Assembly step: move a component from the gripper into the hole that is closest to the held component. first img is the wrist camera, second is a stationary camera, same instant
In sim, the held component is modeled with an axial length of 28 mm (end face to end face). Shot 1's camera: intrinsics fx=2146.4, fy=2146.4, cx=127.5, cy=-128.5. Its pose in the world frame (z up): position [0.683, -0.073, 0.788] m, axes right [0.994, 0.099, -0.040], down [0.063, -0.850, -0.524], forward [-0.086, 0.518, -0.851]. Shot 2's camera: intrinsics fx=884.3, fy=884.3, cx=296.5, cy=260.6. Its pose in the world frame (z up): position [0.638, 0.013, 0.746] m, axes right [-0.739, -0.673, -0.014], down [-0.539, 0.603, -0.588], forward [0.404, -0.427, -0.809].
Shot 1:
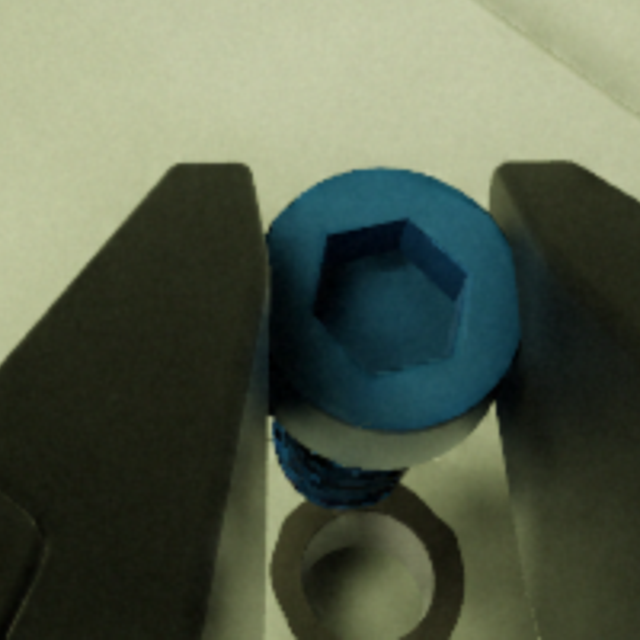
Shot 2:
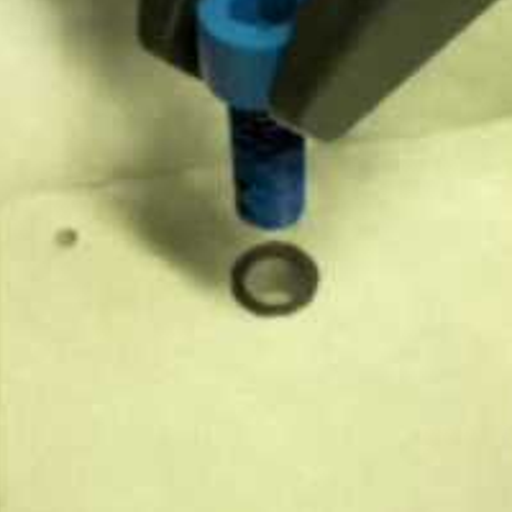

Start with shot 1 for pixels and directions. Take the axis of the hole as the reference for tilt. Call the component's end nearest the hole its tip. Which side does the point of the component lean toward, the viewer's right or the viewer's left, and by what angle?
The viewer's left, 2°

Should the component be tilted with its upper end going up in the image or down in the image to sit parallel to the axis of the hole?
up

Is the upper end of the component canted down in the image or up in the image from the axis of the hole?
down

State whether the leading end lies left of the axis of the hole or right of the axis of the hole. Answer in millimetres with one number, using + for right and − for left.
-2.5

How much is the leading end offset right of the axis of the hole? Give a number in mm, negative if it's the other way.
-2.5

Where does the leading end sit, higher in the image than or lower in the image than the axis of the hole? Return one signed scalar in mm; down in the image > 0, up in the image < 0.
-3.0

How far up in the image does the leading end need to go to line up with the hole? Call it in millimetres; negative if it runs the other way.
-3.0
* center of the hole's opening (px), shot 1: (367, 575)
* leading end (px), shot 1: (342, 438)
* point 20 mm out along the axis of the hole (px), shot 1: (386, 490)
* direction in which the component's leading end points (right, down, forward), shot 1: [0.01, 0.47, 0.88]
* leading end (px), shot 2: (270, 207)
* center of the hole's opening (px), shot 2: (274, 278)
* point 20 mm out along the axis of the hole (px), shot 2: (269, 185)
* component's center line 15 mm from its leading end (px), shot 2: (266, 111)
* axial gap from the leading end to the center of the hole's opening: 20.6 mm
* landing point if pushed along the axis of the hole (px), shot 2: (275, 301)
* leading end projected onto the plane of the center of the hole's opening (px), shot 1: (328, 530)

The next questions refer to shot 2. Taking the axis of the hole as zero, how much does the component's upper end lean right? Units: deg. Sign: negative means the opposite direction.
+1
